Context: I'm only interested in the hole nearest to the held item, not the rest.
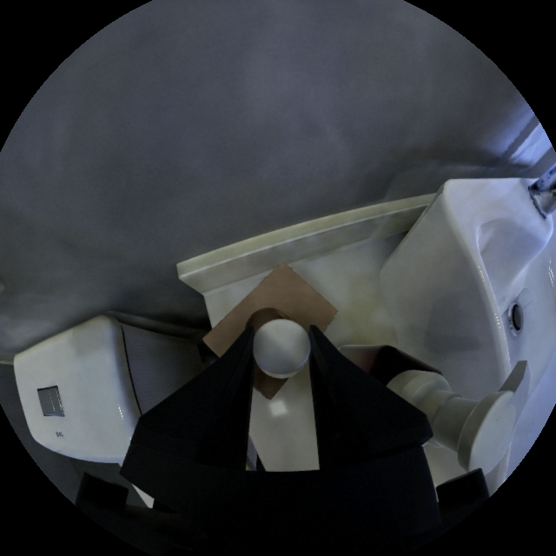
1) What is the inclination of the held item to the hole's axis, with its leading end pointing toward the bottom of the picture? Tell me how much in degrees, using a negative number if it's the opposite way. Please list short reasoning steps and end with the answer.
Leading end at (281, 352)
10 mm back along its center line: (281, 347)
If it were straight, that would be at (286, 350)
The difference has a component of 2.9 px toward the top of the picture
At about 1.86 px/mm, that's 2.9 / 1.86 = 1.6 mm
Its tail end leans asin(1.6 / 10) = 9° that way, so its leading end points toward the bottom of the picture
Answer: 9

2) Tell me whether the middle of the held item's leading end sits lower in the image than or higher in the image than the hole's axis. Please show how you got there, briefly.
Leading end at (281, 352), hole at (270, 332)
Gap along the axis ≈ 17.5 mm
Pushed straight in, it lands at (274, 354)
Its miss has a component of 22.3 px toward the bottom of the picture
Scale that way ≈ 1.49 px/mm
Offset = 22.3 / 1.49 = 15.0 mm
Answer: lower

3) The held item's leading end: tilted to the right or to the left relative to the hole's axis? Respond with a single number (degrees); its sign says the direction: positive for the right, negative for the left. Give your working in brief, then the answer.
Leading end at (281, 352)
10 mm back along its center line: (281, 347)
If it were straight, that would be at (286, 350)
The difference has a component of 4.9 px to the left
At about 1.83 px/mm, that's 4.9 / 1.83 = 2.7 mm
Its tail end leans asin(2.7 / 10) = 16° that way, so its leading end points to the right
Answer: 16
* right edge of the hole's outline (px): (295, 333)
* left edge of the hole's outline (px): (244, 330)
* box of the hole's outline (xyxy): [244, 307, 295, 357]
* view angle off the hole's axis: 16°
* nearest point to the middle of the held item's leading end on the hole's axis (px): (277, 326)
